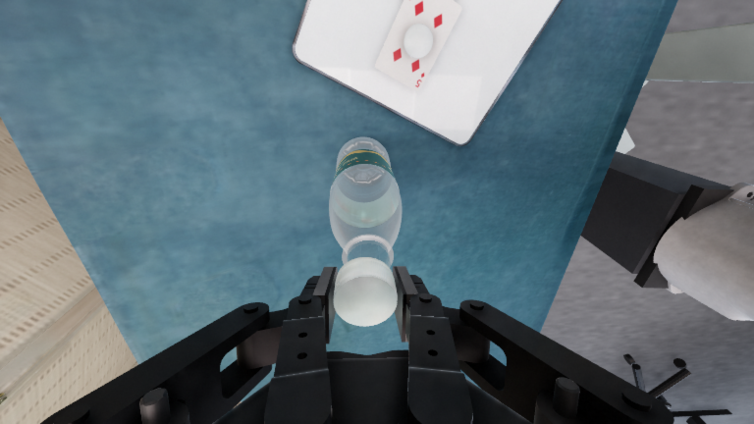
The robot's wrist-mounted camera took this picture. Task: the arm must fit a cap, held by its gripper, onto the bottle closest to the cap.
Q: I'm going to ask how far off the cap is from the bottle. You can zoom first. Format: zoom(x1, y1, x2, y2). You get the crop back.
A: zoom(320, 230, 420, 330)
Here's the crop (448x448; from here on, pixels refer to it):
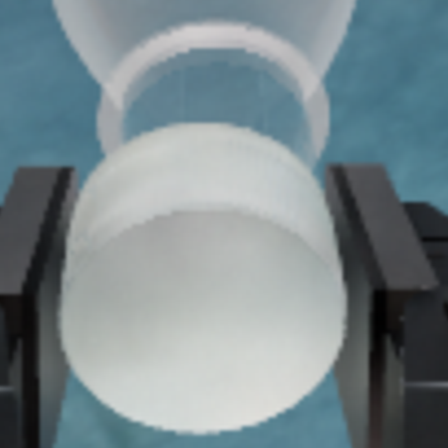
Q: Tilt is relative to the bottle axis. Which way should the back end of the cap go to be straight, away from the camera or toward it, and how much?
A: Away from the camera, 3 degrees.
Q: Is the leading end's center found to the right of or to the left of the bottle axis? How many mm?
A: left, 2.1 mm
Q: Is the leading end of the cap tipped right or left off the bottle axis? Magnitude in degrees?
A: 0 degrees
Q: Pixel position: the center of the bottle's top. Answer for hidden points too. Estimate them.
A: (218, 207)
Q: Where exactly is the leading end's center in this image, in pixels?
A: (201, 230)
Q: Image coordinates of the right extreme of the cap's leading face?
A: (328, 224)
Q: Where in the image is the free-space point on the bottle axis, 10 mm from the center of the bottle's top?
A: (220, 263)
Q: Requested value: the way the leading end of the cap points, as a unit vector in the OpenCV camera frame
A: [-0.06, -0.40, 0.91]
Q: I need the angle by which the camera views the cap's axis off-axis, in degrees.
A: 38 degrees
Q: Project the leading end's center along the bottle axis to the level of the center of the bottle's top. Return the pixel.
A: (200, 205)
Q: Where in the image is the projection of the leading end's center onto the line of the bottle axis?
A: (219, 231)
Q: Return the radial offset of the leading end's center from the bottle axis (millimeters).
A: 2.2 mm
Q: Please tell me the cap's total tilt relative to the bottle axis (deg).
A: 3 degrees
